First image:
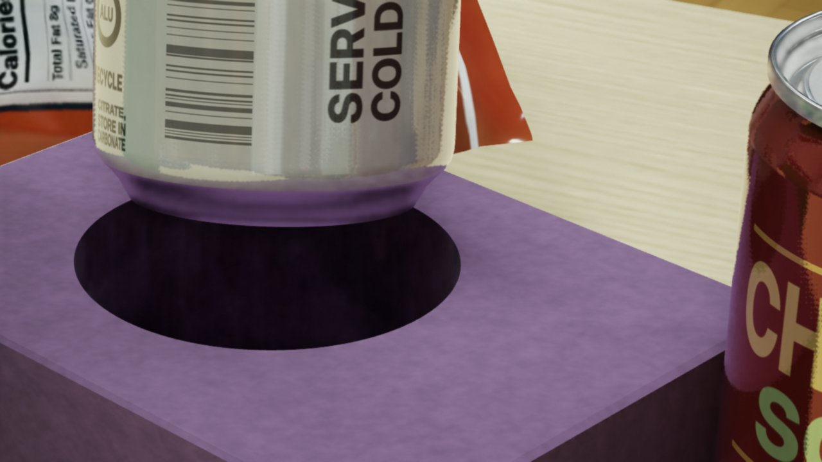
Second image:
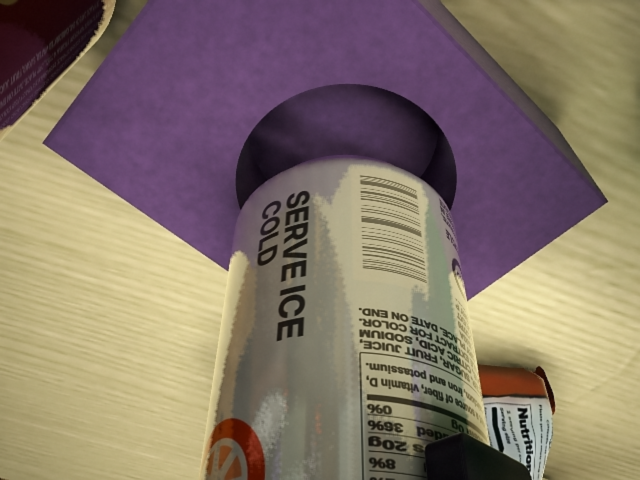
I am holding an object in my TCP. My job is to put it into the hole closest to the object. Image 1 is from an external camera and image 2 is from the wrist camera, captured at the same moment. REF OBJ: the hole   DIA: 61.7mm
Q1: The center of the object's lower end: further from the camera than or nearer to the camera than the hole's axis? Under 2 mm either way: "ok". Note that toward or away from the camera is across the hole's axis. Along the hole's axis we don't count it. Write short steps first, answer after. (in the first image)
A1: The first image: leading end at [272, 198], hole at [268, 257]
The second image: leading end at [344, 217], hole at [345, 189]
Let g be the gap along the axis, d the offset away from the first image's camera, and s the offset to the right in the first image
s ≈ 0.6 mm
In the first image it looks 9.4 mm out along the axis: 0.89 g + 0.45 d = 9.4
In the second image it looks 7.6 mm out along the axis: 0.51 g + 0.86 d - 0.03 s = 7.6
Solving: g = 8.7 mm, d = 3.7 mm
Final answer: further
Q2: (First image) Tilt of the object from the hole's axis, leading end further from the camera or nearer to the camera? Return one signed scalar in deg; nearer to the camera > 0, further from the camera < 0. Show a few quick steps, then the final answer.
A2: If it were straight, the object would be seen about 65° from end-on
It's seen about 79° from end-on
Its tail end leans 79 - 65 = 14° further from the camera, so its leading end points nearer to the camera
Final answer: 14
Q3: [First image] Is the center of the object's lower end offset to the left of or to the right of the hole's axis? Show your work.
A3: Leading end at [272, 198], hole at [268, 257]
Gap along the axis ≈ 8.7 mm
Pushed straight in, it lands at [272, 247]
Its miss has a component of 3.8 px to the right
Scale that way ≈ 6.23 px/mm
Offset = 3.8 / 6.23 = 0.6 mm
Final answer: right
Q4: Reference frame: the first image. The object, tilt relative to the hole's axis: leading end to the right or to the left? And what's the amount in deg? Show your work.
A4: Leading end at [272, 198]
30 mm back along its center line: [277, 11]
If it were straight, that would be at [274, 23]
The difference has a component of 2.6 px to the right
At about 6.41 px/mm, that's 2.6 / 6.41 = 0.4 mm
Its tail end leans asin(0.4 / 30) = 1° that way, so its leading end points to the left
Final answer: left, 1°
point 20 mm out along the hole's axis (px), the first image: [269, 143]
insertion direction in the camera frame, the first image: [-0.03, 0.90, 0.44]
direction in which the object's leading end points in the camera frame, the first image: [-0.04, 0.98, 0.21]
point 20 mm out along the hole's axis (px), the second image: [347, 229]
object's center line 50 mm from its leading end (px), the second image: [345, 383]
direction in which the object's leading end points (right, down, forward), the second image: [0.02, -0.76, 0.65]
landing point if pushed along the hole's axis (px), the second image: [343, 200]
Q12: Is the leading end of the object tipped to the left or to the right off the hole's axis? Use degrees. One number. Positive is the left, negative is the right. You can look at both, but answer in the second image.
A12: -1
